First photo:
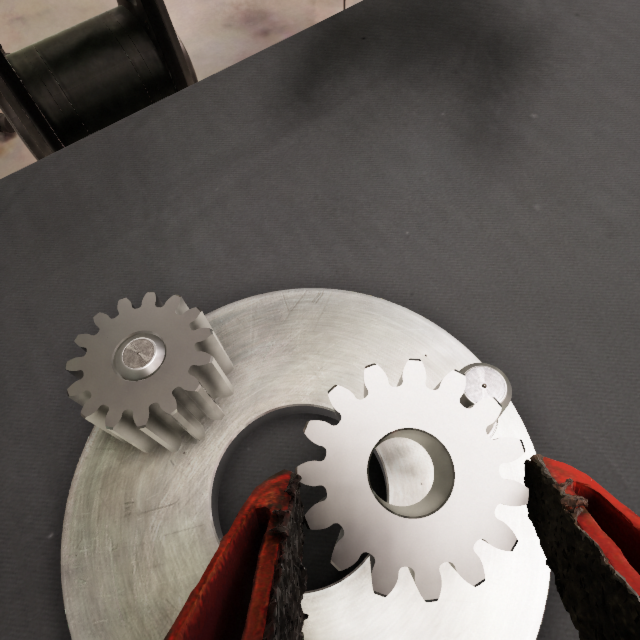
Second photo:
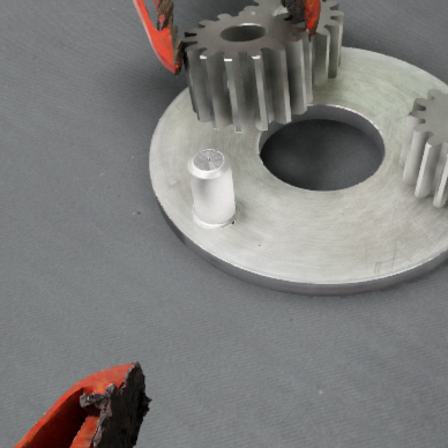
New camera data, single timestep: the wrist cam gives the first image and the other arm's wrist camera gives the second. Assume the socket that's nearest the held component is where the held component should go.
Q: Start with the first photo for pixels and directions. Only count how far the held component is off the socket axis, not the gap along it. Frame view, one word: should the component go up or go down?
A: up
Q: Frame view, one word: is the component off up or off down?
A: down
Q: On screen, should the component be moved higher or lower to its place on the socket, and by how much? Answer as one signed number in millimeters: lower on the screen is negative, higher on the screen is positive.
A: +0.9 mm
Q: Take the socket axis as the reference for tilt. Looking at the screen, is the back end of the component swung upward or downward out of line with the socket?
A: downward
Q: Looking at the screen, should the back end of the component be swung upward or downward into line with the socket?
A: upward
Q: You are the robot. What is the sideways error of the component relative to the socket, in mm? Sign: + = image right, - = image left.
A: +27.3 mm
